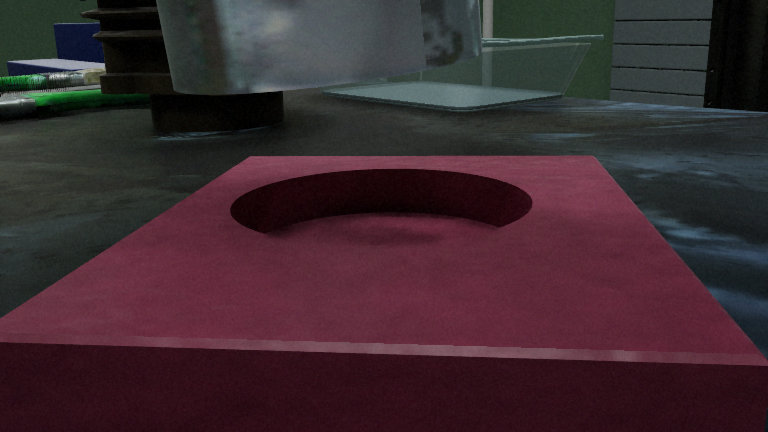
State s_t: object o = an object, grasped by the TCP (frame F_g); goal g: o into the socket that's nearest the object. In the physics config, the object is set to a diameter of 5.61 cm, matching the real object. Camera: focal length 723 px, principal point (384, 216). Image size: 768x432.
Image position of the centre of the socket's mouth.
(381, 199)
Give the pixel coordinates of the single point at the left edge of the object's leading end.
(177, 85)
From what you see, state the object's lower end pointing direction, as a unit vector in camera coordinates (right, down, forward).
[0.11, 0.95, 0.30]
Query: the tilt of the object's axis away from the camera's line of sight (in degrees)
84
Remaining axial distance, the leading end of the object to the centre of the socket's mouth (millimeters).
25.1 mm
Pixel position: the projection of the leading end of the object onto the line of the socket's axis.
(377, 66)
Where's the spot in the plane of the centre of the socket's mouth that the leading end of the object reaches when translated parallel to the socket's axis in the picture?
(335, 198)
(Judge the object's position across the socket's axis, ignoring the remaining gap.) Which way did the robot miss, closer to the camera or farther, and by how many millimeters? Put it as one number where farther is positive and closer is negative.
+1.6 mm
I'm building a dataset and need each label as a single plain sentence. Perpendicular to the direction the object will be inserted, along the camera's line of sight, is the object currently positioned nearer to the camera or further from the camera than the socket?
It is positioned further from the camera.
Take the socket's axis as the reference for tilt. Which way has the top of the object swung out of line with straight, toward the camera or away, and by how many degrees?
Toward the camera, 2°
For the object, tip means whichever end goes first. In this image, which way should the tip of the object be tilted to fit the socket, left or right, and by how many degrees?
Left, 5 degrees
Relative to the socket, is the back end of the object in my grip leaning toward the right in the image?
No
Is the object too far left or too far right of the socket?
left
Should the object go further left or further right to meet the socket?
right
